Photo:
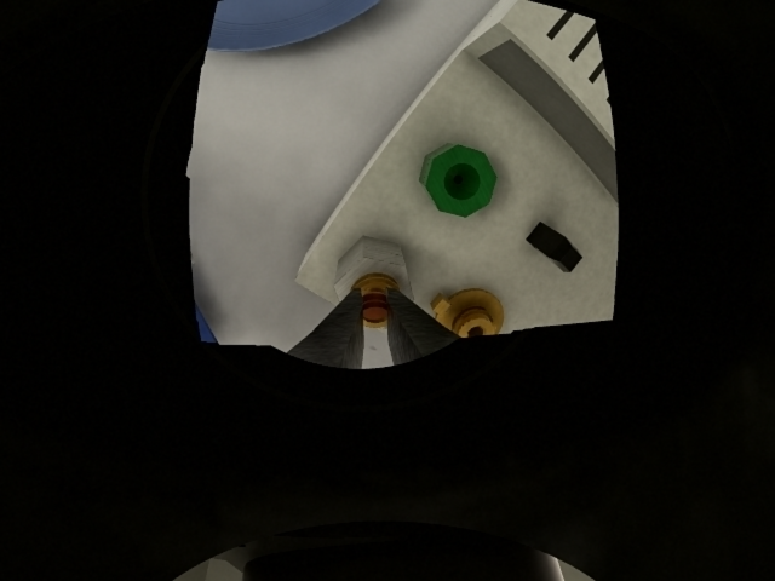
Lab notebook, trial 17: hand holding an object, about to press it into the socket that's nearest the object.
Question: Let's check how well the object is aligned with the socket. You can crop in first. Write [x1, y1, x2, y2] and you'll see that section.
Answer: [320, 210, 450, 340]
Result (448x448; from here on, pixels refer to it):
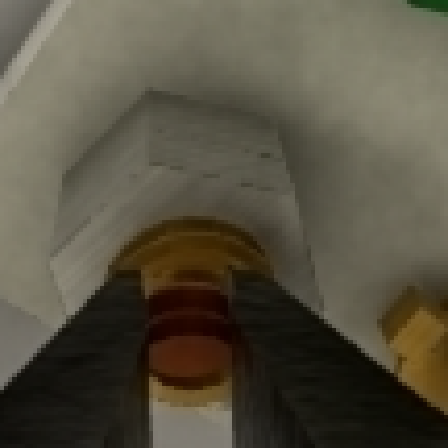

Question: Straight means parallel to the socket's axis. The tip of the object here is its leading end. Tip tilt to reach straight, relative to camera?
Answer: 32° away from the camera.

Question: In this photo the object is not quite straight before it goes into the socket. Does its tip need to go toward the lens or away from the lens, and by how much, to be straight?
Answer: Away from the lens, 32°

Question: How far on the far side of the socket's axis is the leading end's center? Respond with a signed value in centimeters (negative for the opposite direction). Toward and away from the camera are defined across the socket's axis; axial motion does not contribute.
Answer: -0.81

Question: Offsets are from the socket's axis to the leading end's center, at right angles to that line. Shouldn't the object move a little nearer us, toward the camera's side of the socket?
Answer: No

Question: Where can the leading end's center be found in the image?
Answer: (185, 304)

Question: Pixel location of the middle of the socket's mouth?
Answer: (192, 339)

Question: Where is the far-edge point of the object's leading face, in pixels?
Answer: (187, 329)

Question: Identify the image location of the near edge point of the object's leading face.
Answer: (183, 276)

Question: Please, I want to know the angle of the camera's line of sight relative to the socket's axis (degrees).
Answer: 29 degrees

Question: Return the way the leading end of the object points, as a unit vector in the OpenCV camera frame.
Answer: [-0.06, -0.84, 0.54]

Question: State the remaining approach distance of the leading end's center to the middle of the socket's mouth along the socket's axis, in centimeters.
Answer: 0.60 cm

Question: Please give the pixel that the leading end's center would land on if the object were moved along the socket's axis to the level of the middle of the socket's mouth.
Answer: (184, 281)

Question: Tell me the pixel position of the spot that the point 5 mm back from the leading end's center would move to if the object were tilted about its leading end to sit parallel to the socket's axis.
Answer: (187, 324)
